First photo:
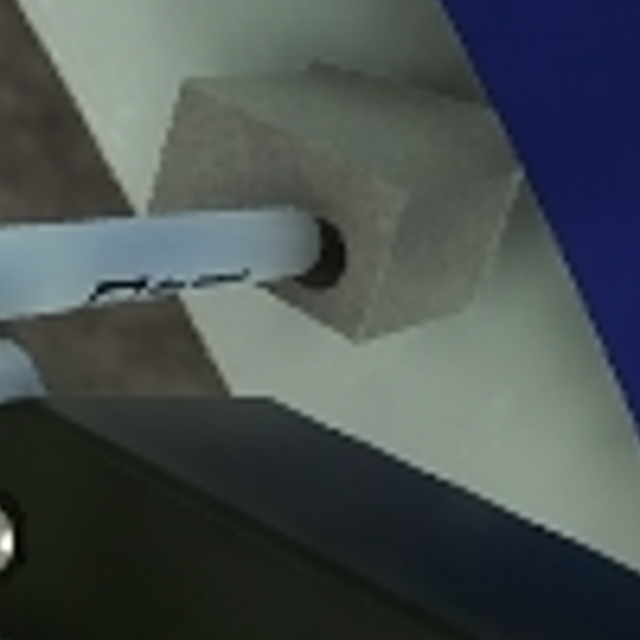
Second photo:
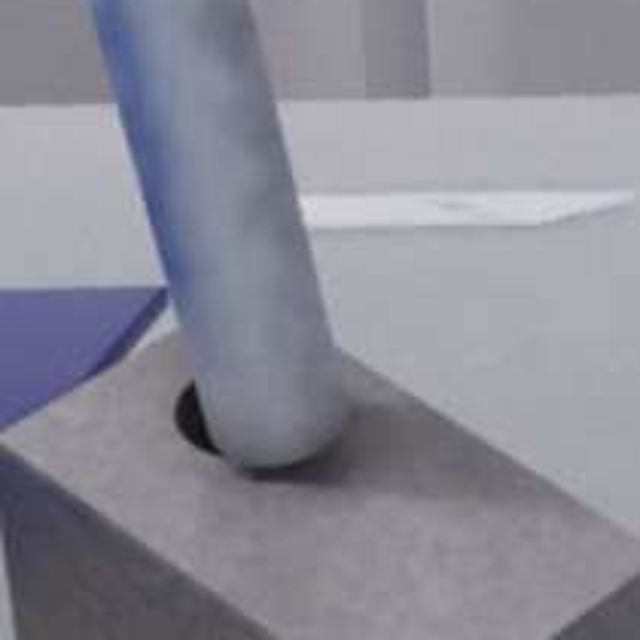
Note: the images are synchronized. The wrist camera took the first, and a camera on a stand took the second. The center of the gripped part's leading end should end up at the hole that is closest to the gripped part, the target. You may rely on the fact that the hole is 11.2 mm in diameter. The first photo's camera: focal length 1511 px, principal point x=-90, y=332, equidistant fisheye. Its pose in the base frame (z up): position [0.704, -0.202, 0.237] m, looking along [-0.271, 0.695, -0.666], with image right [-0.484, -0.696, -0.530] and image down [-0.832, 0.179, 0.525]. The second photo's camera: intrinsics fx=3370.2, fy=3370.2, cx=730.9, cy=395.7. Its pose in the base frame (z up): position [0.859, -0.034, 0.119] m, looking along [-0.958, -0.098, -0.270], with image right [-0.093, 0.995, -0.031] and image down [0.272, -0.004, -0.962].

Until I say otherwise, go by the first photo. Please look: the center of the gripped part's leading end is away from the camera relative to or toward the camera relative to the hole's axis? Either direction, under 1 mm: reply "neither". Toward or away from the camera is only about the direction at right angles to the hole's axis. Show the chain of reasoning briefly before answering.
The first photo: leading end at x=293, y=240, hole at x=316, y=254
The second photo: leading end at x=280, y=424, hole at x=251, y=409
Let g be the gap along the axis, d the offset away from the first photo's camera, and s the offset downward in the first photo
s ≈ -2.6 mm
In the first photo it looks 2.9 mm out along the axis: 0.57 g + 0.82 d + 0.01 s = 2.9
In the second photo it looks -1.2 mm out along the axis: 0.76 g - 0.16 d + 0.62 s = -1.2
Solving: g = 1.1 mm, d = 2.8 mm
So: Away
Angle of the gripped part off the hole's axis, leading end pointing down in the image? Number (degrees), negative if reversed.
2
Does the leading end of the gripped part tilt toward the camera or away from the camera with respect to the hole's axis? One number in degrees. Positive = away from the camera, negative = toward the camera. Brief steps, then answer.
Leading end at x=293, y=240
50 mm back along its center line: x=109, y=261
If it were straight, that would be at x=69, y=286
The difference has a component of 41.1 px toward the camera
At about 5.86 px/mm, that's 41.1 / 5.86 = 7.0 mm
Its rear end leans asin(7.0 / 50) = 8° that way, so its leading end points away from the camera
So: 8
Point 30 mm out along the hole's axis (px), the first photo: x=194, y=280
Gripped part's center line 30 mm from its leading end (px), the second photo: x=193, y=93
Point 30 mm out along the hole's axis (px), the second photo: x=228, y=73
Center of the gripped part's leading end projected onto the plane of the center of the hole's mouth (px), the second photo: x=281, y=436
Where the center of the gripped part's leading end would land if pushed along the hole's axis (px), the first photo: x=298, y=240
